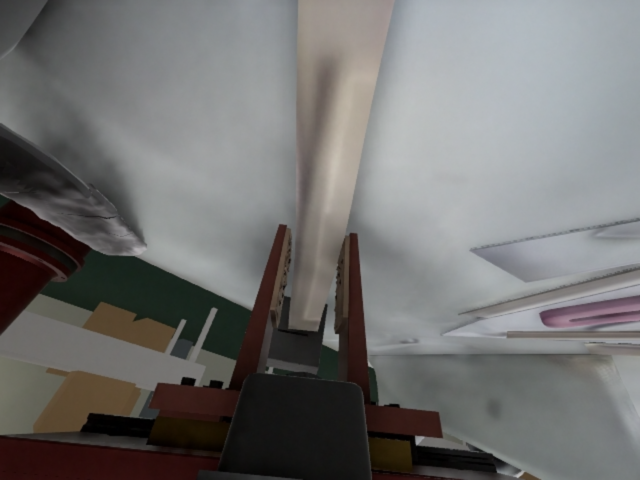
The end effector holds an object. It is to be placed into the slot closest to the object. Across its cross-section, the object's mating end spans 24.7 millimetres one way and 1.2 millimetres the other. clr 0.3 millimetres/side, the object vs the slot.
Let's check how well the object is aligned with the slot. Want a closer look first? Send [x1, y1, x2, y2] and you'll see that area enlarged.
[260, 260, 360, 360]
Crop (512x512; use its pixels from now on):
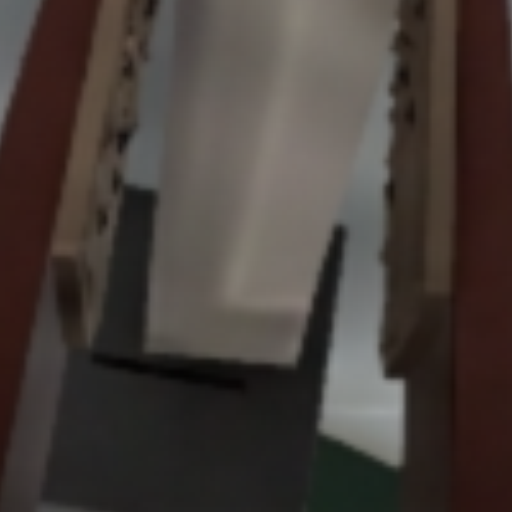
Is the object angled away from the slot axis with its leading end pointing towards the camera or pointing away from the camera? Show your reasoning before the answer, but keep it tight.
If it were straight, the object would be seen about 18° from end-on
It's seen about 19° from end-on
Its rear end leans 19 - 18 = 1° away from the camera, so its leading end points towards the camera
So: towards
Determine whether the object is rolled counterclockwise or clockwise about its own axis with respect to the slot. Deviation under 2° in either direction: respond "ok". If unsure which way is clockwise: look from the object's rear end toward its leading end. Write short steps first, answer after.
Across its leading end, its midline runs from x=146, y=348 to x=295, y=364
Matched to the slot, that would run from x=147, y=342 to x=295, y=370
So it's rolled about 4° counterclockwise
So: counterclockwise
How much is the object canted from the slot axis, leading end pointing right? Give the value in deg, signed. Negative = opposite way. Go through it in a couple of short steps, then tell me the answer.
Leading end at x=221, y=356
50 mm back along its center line: x=238, y=226
If it were straight, that would be at x=232, y=237
The difference has a component of 5.6 px right
At about 7.47 px/mm, that's 5.6 / 7.47 = 0.7 mm
Its rear end leans asin(0.7 / 50) = 1° that way, so its leading end points left
So: -1
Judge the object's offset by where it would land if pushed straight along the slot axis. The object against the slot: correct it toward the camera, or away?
toward the camera
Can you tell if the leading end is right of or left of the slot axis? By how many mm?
8.5 mm right
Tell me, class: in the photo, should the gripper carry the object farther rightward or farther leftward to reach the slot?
It should carry it farther leftward.
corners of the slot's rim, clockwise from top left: x=93, y=352, x=245, y=380, x=243, y=392, x=90, y=363
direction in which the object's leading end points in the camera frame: [-0.10, 0.62, 0.77]
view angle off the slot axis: 17°
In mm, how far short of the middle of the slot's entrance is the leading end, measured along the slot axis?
Can't tell exactly at this size: probably 0 to 18 mm. A closer look would settle it.
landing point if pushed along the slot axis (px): x=221, y=356
